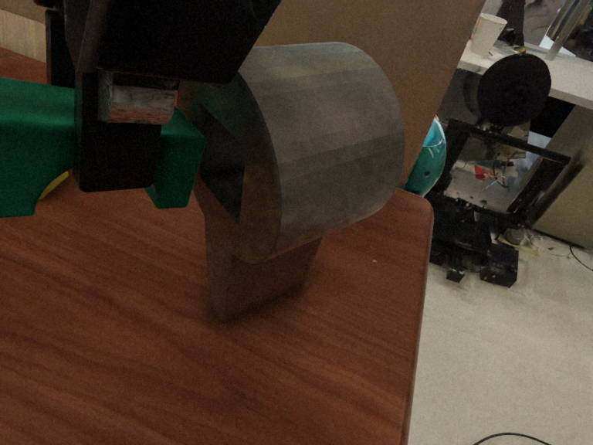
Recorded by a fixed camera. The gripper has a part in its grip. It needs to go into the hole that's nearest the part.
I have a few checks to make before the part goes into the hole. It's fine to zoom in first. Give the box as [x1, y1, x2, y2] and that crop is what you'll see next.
[0, 30, 340, 370]
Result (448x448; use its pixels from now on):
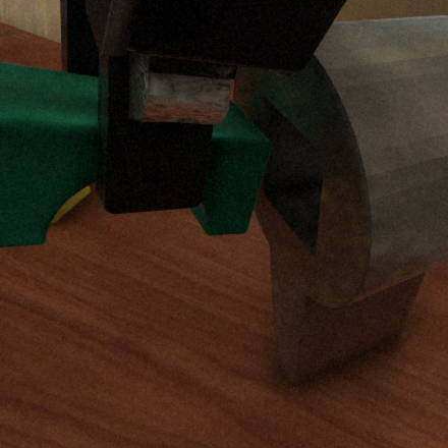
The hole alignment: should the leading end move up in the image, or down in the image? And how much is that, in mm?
7 mm down
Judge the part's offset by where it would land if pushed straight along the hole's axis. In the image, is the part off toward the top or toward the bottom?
Top
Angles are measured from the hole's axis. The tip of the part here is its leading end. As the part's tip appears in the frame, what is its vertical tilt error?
Tip tilted down
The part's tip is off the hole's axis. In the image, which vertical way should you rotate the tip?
Up
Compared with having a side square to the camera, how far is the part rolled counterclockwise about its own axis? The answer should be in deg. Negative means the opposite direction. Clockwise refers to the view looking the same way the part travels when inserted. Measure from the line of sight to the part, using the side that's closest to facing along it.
-29
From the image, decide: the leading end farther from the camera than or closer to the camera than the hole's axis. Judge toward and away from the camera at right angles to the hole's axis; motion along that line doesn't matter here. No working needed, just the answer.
Farther
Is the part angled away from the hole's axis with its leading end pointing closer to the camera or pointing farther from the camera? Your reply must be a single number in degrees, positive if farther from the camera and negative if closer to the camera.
10
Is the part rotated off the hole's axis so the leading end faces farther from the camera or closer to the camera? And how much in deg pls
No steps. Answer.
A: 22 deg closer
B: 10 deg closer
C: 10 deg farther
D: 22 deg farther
C
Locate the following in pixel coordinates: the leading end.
[238, 165]
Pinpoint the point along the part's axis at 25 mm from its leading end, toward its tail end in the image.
[147, 160]
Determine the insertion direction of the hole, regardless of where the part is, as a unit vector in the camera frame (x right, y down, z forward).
[0.79, -0.30, 0.53]
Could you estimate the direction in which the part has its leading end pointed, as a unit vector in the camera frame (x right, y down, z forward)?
[0.71, -0.08, 0.70]
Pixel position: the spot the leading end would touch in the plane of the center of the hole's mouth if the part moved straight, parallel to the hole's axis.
[259, 160]
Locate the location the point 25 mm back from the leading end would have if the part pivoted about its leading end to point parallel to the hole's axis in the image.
[148, 184]
